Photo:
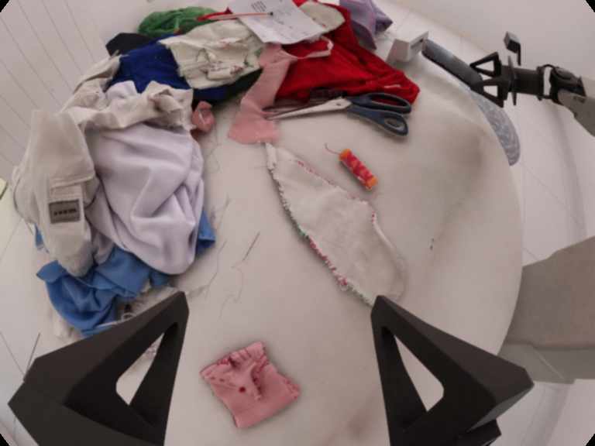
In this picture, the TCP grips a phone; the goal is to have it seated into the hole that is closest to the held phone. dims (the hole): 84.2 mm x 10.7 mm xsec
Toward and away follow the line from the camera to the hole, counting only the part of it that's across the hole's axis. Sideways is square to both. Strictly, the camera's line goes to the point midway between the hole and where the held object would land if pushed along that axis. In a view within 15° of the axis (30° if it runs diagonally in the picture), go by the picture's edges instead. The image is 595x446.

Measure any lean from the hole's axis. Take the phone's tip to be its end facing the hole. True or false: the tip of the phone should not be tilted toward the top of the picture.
True

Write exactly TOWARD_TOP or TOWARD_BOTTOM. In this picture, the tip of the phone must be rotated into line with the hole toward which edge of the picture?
TOWARD_BOTTOM

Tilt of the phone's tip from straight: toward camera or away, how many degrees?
Toward, 22°

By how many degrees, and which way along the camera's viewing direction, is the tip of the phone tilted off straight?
22° toward the camera
